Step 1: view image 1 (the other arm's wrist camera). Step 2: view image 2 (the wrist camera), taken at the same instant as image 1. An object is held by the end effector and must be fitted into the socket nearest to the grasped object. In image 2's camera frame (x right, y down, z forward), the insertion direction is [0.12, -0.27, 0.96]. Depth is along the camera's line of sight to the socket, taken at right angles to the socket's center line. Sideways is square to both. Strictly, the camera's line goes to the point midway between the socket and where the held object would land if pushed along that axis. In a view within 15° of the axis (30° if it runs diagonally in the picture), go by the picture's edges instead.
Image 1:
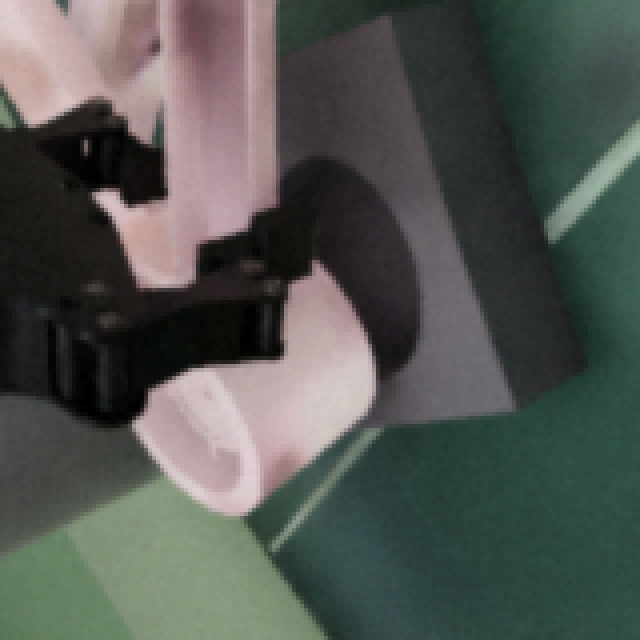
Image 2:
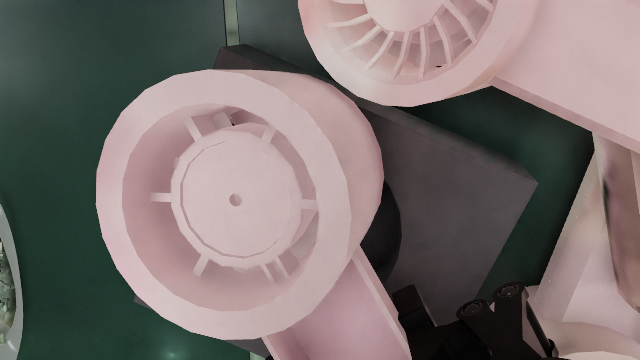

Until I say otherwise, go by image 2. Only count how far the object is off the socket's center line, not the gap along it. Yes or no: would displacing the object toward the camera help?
No
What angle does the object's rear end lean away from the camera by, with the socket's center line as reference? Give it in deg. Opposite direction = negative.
0
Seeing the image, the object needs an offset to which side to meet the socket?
The right
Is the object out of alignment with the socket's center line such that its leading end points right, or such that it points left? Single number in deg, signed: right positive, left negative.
9
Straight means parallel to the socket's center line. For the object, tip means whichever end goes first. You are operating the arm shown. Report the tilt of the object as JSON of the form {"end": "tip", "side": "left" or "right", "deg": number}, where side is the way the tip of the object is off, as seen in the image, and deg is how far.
{"end": "tip", "side": "right", "deg": 9}
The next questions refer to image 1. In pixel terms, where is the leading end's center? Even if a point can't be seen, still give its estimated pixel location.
(297, 329)
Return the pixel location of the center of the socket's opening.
(341, 270)
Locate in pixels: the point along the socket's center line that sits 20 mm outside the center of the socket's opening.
(289, 292)
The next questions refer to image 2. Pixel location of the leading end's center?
(284, 173)
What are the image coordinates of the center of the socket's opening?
(303, 232)
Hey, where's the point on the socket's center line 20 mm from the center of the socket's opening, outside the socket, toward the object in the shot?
(293, 256)
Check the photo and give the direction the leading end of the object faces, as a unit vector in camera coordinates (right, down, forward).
[0.26, -0.18, 0.95]
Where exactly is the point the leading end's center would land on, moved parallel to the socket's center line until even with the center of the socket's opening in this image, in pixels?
(289, 166)
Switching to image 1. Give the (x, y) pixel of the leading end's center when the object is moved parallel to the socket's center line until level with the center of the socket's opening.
(318, 320)
